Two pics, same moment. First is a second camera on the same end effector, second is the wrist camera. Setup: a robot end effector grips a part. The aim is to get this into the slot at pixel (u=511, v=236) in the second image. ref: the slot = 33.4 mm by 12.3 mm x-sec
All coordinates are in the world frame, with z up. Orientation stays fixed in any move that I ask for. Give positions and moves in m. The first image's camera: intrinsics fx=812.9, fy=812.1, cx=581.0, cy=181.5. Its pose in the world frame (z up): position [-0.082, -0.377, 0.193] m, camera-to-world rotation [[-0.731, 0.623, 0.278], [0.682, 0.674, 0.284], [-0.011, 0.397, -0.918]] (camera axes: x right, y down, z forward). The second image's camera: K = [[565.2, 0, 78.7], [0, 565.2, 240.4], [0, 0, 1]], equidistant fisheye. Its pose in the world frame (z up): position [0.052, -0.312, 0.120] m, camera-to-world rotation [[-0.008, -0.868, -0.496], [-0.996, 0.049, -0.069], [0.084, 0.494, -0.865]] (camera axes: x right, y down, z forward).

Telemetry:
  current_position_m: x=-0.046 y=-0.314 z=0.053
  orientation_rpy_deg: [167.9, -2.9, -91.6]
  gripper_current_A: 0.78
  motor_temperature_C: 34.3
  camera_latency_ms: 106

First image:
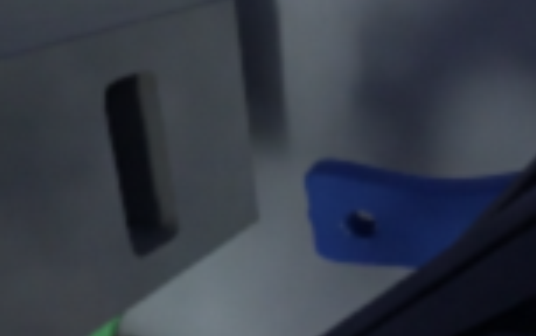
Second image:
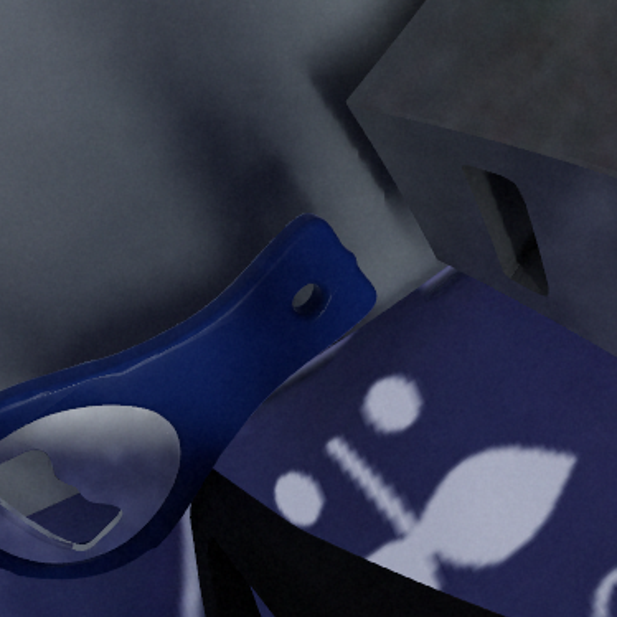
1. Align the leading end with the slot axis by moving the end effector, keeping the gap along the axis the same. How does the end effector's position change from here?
x=-0.006 y=-0.012 z=0.017
